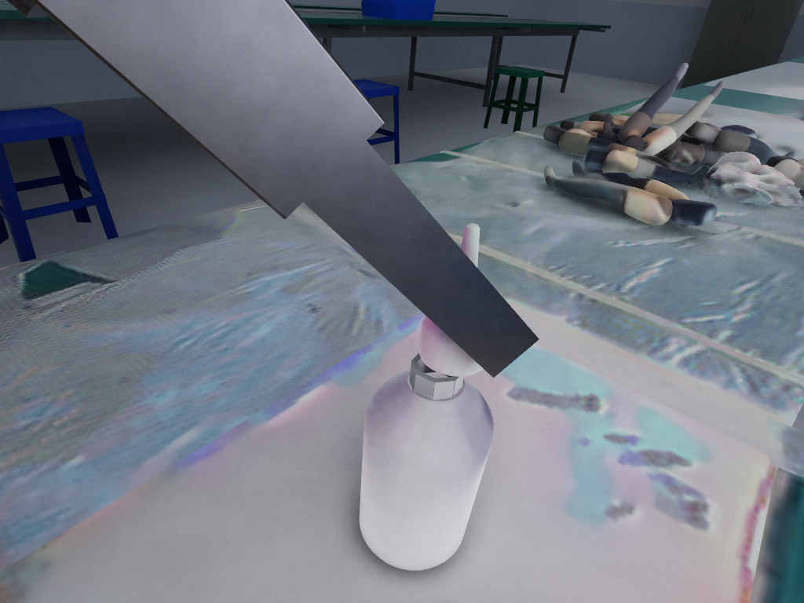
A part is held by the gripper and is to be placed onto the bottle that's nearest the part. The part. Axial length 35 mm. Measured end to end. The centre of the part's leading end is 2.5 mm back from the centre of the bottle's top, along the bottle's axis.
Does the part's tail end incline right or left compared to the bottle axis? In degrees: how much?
left, 1°
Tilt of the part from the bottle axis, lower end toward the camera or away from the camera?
away
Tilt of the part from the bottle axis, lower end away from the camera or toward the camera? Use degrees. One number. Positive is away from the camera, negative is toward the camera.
+6
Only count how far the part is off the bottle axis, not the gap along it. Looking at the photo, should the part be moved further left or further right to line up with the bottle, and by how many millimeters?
Further left, 3.3 mm
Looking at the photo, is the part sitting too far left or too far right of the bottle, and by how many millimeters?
Too far right, 3.3 mm
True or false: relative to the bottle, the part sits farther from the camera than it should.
True
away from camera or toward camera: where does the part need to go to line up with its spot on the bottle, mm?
toward camera, 1.6 mm
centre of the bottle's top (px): (438, 364)
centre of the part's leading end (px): (453, 354)
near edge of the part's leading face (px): (450, 380)
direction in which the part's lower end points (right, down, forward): [-0.04, 0.79, 0.62]
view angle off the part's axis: 46°
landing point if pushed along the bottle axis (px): (452, 362)
